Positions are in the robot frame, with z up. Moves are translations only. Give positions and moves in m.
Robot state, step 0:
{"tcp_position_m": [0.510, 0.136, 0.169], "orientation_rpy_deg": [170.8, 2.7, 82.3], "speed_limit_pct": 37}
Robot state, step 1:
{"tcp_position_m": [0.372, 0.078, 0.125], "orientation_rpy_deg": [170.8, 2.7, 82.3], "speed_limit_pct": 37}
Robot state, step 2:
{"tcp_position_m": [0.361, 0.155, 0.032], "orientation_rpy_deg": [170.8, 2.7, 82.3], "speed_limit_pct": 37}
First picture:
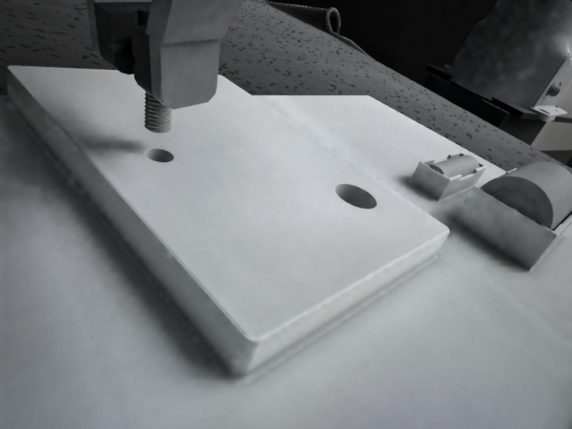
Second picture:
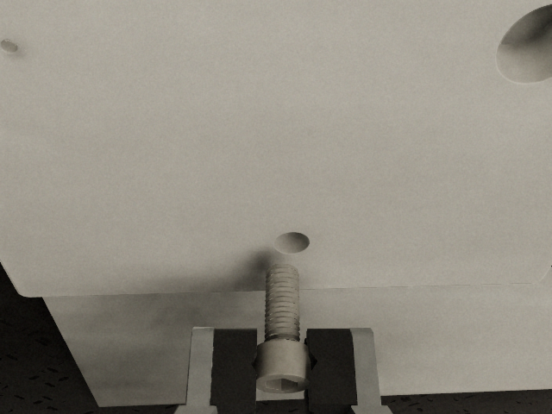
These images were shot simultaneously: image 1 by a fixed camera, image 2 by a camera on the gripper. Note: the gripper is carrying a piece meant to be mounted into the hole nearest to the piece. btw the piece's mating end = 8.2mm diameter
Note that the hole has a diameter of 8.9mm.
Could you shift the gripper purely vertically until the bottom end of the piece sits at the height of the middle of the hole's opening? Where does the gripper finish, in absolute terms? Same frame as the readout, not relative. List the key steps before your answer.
Now at [0.361, 0.155, 0.032]
Move by [0.000, 0.000, -0.008]
x: 0.361 + 0.000 = 0.361
y: 0.155 + 0.000 = 0.155
z: 0.032 - 0.008 = 0.024
So: [0.361, 0.155, 0.024]

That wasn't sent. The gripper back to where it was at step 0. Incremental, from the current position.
[0.149, -0.019, 0.137]

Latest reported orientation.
[170.8, 2.7, 82.3]
